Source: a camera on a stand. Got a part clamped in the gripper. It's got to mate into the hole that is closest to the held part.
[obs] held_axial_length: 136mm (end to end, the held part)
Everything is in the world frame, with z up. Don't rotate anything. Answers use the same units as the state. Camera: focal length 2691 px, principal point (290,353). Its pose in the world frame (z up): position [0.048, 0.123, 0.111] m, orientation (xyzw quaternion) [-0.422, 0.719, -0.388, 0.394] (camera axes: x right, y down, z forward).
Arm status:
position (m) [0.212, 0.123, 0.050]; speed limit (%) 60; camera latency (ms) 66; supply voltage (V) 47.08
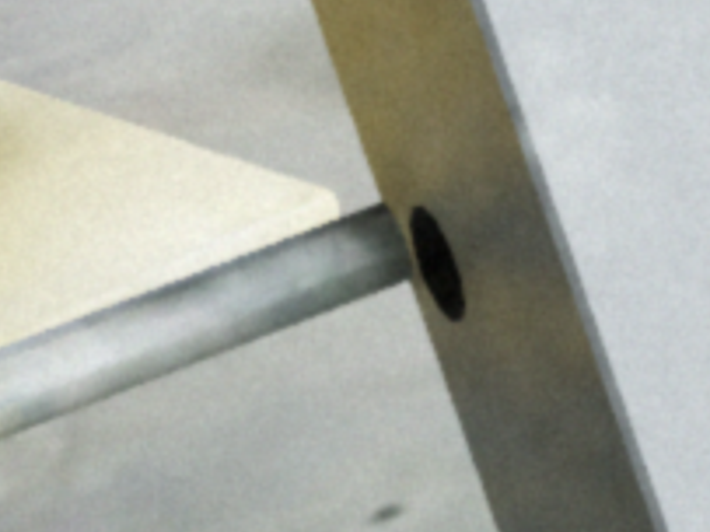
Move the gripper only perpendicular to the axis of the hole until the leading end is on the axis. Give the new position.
[0.209, 0.123, 0.048]
